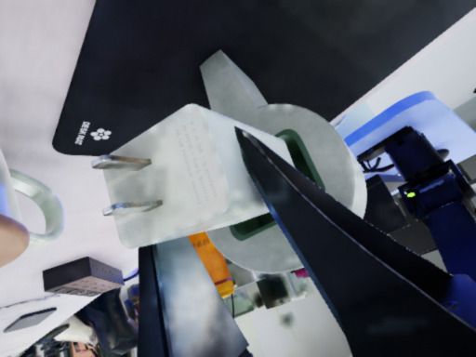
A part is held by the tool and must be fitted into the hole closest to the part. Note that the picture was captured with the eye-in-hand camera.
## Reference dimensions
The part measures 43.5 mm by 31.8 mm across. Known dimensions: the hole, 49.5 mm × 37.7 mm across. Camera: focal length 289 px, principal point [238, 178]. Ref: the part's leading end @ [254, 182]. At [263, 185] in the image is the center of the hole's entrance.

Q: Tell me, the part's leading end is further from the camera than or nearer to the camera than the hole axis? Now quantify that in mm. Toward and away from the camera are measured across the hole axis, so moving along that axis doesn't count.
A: 0.4 mm further
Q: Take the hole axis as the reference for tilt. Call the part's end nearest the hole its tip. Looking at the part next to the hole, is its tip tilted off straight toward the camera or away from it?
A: Its tip is tilted off away from the camera.
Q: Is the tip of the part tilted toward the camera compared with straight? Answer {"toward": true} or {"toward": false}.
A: {"toward": false}
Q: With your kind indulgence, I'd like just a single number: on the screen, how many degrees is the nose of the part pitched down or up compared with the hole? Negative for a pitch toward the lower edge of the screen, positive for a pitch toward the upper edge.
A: +7.1°
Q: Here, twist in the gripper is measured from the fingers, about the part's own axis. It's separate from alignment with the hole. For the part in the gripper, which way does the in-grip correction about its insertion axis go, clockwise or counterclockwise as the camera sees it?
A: counterclockwise
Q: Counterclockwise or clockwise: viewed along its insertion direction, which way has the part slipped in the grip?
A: It has slipped clockwise in the grip.
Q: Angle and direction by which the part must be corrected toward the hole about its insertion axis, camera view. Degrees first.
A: 6.9° counterclockwise
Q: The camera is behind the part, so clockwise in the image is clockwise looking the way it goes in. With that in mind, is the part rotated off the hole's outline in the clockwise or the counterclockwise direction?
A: It's rotated off in the clockwise direction.
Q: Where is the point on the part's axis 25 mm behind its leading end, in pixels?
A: [229, 181]
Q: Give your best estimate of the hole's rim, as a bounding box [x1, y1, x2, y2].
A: [215, 129, 323, 238]
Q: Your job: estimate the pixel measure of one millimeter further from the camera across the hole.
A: 1.7
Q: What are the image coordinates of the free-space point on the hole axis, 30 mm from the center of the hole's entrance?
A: [234, 175]
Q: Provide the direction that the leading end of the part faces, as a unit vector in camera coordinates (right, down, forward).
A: [0.47, 0.02, 0.88]
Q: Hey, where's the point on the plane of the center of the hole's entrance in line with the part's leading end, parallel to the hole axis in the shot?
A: [263, 185]
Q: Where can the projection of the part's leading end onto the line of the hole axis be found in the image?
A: [255, 182]
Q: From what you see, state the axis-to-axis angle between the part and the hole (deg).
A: 8.2
